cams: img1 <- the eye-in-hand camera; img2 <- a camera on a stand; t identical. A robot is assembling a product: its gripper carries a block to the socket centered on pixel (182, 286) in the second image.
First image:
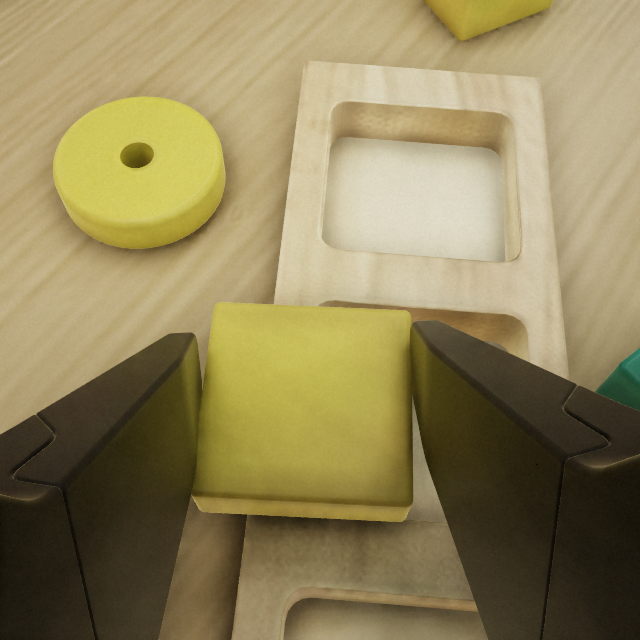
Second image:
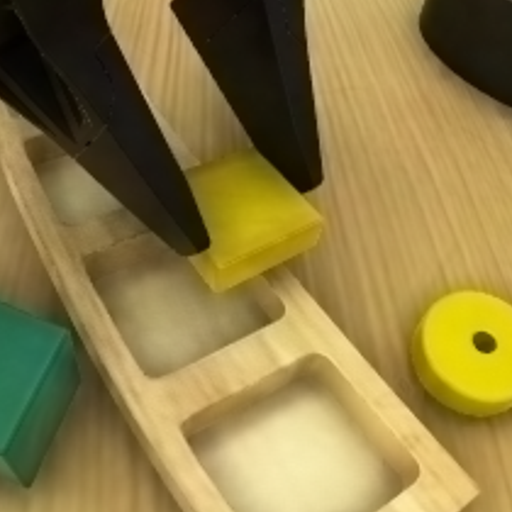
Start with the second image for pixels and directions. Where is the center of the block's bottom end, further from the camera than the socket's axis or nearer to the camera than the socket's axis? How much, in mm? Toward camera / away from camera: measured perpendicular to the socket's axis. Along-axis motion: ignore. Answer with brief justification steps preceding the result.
The second image: lower end at [233, 228], socket at [182, 286]
The first image: lower end at [307, 420], socket at [417, 405]
Let g be the gap along the axis, d the offset away from the second image's camera, and s the offset to the right in the second image
s ≈ 11.3 mm
In the second image it looks 15.9 mm out along the axis: 0.58 g + 0.81 d - 0.05 s = 15.9
In the first image it looks -8.6 mm out along the axis: 0.4 g - 0.87 d + 0.28 s = -8.6
Solving: g = 5.8 mm, d = 16.2 mm
Answer: 16.2 mm further
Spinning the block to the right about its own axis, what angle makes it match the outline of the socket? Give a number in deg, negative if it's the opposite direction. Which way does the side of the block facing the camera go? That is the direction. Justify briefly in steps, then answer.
Across its lower end, its midline runs from [180, 250] to [281, 207]
Matched to the socket, that would run from [179, 249] to [282, 208]
So it's rolled about 2° to the right
Answer: -2
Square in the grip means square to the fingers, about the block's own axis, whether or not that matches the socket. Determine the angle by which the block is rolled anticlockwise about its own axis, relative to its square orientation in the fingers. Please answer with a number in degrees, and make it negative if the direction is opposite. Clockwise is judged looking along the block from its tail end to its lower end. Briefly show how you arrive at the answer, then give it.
Across its lower end, its midline runs from [180, 250] to [281, 207]
Square in the fingers, that would run from [184, 255] to [277, 203]
So it's rolled about 6° clockwise
Answer: -6
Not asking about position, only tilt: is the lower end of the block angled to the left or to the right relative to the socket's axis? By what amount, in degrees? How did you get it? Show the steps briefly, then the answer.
Lower end at [233, 228]
10 mm back along its center line: [237, 201]
If it were straight, that would be at [237, 201]
The difference has a component of 0.4 px to the right
At about 4.03 px/mm, that's 0.4 / 4.03 = 0.1 mm
Its tail end leans asin(0.1 / 10) = 1° that way, so its lower end points to the left
Answer: 1° left
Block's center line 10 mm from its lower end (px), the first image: [306, 397]
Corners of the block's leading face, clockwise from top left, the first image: [221, 330], [404, 338], [406, 524], [197, 513]
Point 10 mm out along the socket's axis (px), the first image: [426, 382]
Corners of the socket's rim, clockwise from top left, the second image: [78, 257], [210, 208], [292, 313], [148, 383]
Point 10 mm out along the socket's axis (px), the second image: [183, 262]
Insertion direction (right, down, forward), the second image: [-0.17, 0.75, 0.64]
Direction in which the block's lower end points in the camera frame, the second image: [-0.18, 0.76, 0.63]
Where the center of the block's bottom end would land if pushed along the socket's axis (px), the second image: [231, 242]
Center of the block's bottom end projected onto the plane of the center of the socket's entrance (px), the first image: [307, 432]
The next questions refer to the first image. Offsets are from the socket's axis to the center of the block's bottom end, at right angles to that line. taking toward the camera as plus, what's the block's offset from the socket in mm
+8.9 mm
